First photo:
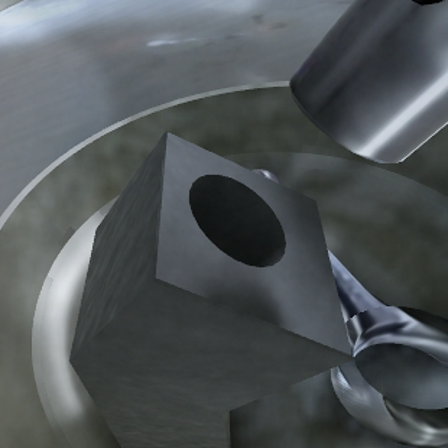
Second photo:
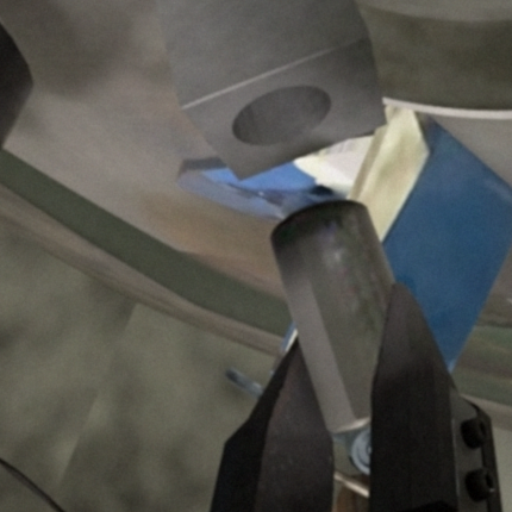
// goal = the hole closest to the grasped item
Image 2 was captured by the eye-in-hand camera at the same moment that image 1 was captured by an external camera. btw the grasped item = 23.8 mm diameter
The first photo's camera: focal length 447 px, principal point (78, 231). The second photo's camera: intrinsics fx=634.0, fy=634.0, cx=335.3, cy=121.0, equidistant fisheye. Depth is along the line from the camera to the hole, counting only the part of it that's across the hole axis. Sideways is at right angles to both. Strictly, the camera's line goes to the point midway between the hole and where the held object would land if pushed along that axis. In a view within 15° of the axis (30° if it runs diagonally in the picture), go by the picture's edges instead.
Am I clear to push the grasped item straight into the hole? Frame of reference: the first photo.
Not yet. Swing the grasped item's back end 3° down in the image and 3° closer to the camera, pivoting on its leading end. Then push it straight in.
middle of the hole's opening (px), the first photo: (238, 217)
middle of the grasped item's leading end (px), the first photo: (342, 120)
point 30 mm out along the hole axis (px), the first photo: (343, 122)
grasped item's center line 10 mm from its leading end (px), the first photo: (389, 72)
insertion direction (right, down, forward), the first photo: [-0.37, 0.56, 0.75]
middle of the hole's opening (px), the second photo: (282, 117)
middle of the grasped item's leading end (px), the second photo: (318, 223)
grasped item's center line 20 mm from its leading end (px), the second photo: (344, 301)
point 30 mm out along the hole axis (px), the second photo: (319, 222)
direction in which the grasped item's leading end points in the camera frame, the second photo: [-0.30, -0.79, 0.54]
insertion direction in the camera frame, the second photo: [-0.33, -0.82, 0.47]
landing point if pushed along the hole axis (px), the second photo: (281, 117)
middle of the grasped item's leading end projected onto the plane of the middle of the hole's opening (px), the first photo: (237, 216)
